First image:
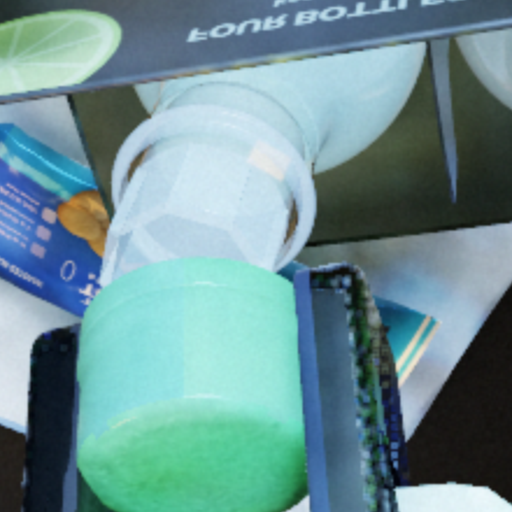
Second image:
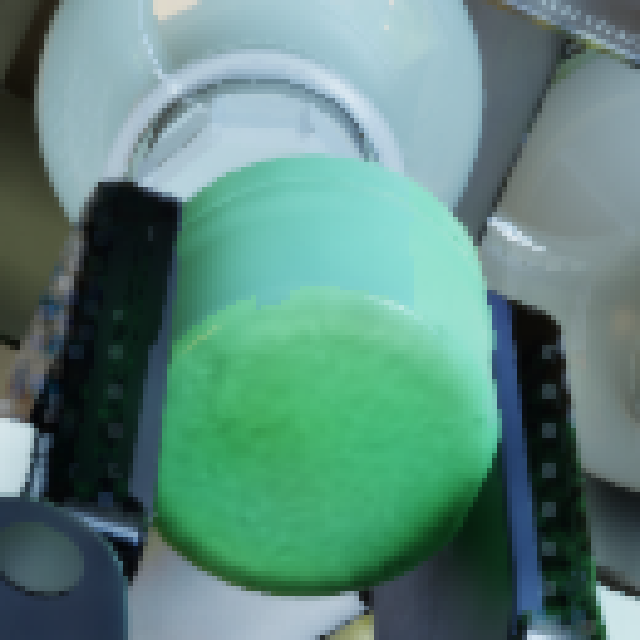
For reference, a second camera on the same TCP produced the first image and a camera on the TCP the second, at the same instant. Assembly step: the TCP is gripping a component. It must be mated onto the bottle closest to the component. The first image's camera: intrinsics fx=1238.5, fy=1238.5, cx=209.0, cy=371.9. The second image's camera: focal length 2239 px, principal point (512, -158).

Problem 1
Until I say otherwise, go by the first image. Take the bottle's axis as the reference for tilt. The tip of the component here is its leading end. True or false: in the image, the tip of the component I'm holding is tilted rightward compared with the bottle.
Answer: False
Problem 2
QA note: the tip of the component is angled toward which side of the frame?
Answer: Left
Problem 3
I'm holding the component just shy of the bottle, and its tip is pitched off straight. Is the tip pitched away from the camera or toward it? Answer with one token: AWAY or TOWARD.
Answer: TOWARD
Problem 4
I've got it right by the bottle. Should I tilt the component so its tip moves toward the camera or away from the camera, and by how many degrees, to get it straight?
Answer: Tip away from the camera, 10°
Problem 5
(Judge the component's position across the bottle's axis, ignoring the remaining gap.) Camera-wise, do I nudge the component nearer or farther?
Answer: farther
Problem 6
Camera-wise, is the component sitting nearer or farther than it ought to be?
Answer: nearer
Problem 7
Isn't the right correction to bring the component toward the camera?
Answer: No
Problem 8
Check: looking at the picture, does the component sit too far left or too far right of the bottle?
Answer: Too far right
